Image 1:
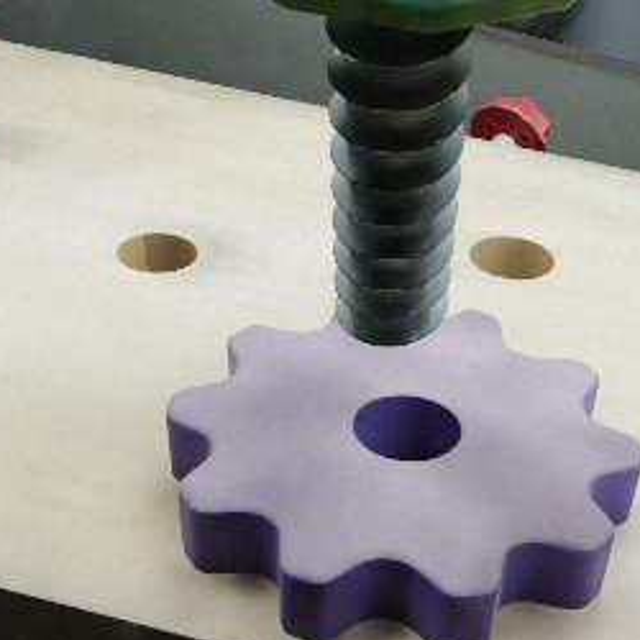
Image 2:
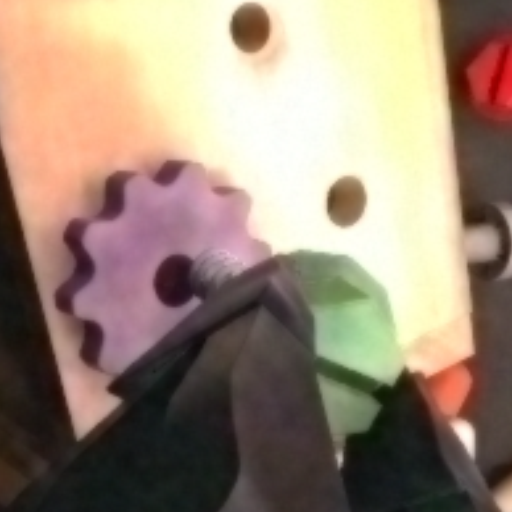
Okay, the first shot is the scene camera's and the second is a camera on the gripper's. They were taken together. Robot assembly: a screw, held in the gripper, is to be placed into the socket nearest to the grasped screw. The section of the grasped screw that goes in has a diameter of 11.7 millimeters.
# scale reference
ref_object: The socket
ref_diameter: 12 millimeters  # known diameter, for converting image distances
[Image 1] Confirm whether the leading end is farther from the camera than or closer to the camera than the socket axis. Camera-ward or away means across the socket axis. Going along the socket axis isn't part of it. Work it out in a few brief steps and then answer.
Image 1: leading end at x=385, y=315, socket at x=407, y=426
Image 2: leading end at x=211, y=271, socket at x=177, y=280
Let g be the gap along the axis, d the offset away from image 1's camera, and s the offset to the right in image 1
s ≈ -3.1 mm
In image 1 it looks 11.2 mm out along the axis: 0.8 g + 0.6 d + 0.01 s = 11.2
In image 2 it looks -3.9 mm across the axis (down is positive): -0.71 d + 0.7 s = -3.9
Solving: g = 12.2 mm, d = 2.4 mm
Answer: farther
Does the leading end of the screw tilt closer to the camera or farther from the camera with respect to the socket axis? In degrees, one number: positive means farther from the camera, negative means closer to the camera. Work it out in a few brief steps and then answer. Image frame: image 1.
If it were straight, the screw would be seen about 59° from end-on
It's seen about 41° from end-on
Its back end leans 59 - 41 = 18° closer to the camera, so its leading end points farther from the camera
Answer: 18
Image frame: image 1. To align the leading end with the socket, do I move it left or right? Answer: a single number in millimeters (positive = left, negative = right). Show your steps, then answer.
Leading end at x=385, y=315, socket at x=407, y=426
Gap along the axis ≈ 12.3 mm
Pushed straight in, it lands at x=380, y=411
Its miss has a component of 28.0 px left
Scale that way ≈ 9.0 px/mm
Offset = 28.0 / 9.0 = 3.1 mm
Answer: -3.1
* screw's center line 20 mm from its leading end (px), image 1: x=389, y=161
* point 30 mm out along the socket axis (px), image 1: x=428, y=162
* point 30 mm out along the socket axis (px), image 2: x=259, y=302
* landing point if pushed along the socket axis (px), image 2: x=179, y=263
